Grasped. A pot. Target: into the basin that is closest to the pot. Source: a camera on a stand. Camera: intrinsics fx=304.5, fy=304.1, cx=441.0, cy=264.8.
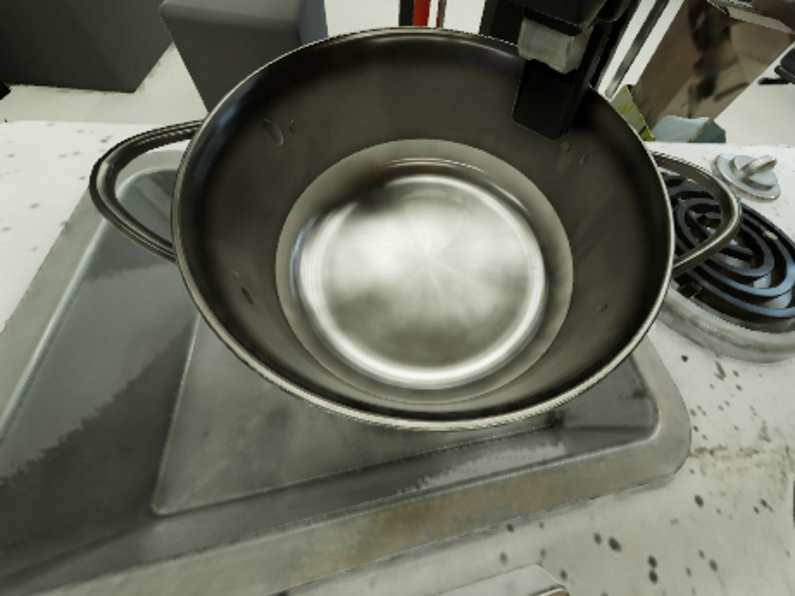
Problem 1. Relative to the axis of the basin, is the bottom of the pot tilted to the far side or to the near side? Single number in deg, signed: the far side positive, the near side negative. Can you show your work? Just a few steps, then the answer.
If it were straight, the pot would be seen about 35° from end-on
It's seen about 26° from end-on
Its upper end leans 35 - 26 = 9° to the near side, so its bottom points to the far side
=> 9
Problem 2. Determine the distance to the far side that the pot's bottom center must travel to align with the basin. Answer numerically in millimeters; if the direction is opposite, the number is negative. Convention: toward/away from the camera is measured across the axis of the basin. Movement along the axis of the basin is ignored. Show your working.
Bottom at (428, 261), basin at (373, 286)
Gap along the axis ≈ 10.4 mm
Pushed straight in, it lands at (425, 273)
Its miss has a component of 16.9 px to the far side
Scale that way ≈ 1.84 px/mm
Offset = 16.9 / 1.84 = 9.2 mm
=> -9.2
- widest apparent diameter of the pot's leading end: 234 px
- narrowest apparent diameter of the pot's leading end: 210 px
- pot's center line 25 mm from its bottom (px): (432, 233)
